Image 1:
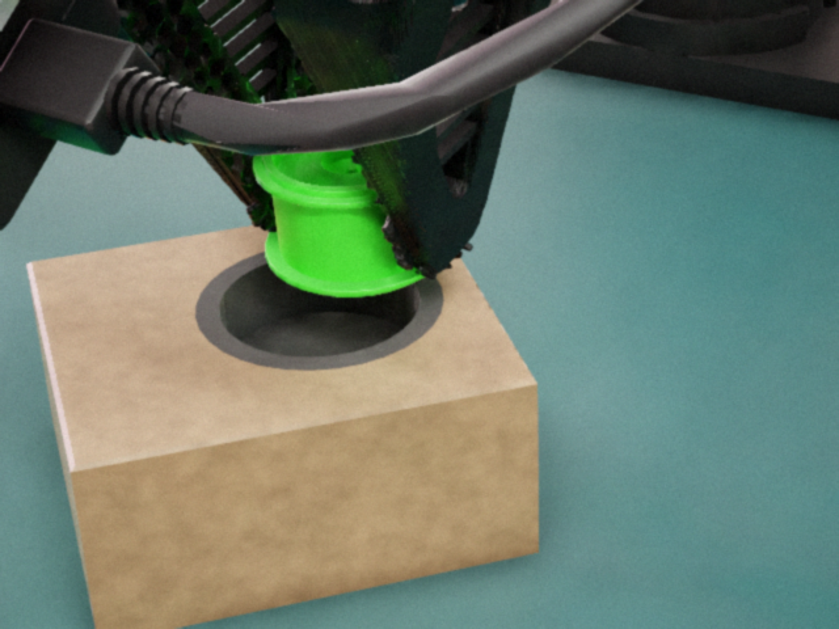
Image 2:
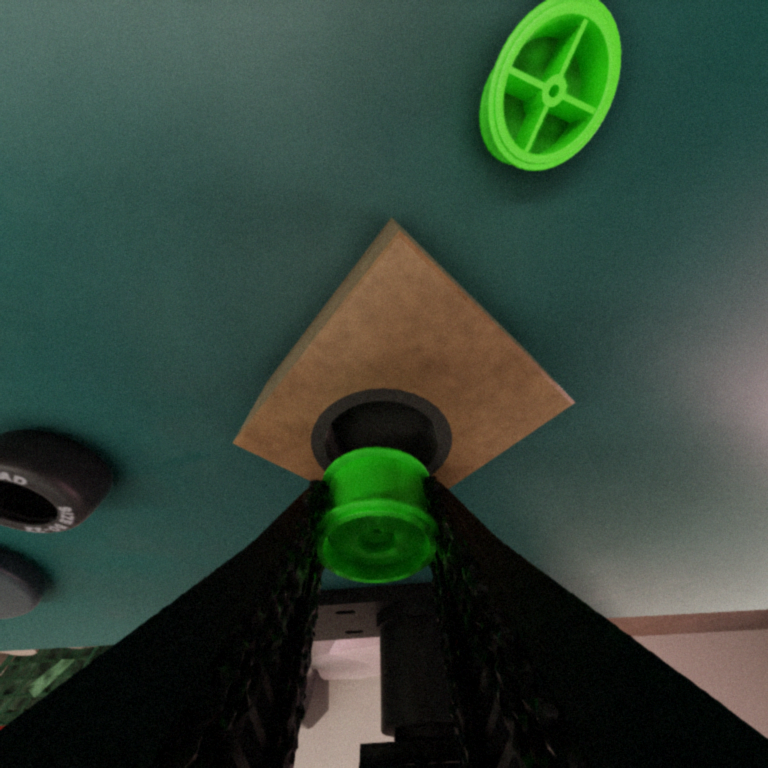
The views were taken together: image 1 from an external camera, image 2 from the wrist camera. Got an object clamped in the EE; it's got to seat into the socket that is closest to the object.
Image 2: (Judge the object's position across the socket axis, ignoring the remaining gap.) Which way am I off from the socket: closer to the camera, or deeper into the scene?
Deeper into the scene.
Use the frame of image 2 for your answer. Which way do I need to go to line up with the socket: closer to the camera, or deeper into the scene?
Closer to the camera.
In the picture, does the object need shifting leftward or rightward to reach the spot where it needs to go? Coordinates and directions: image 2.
It needs shifting rightward.
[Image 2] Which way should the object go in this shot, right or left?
It should go right.
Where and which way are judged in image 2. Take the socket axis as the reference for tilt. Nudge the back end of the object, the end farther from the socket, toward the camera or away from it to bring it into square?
Away from it
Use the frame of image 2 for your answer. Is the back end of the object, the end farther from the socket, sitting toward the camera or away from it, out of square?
Toward the camera
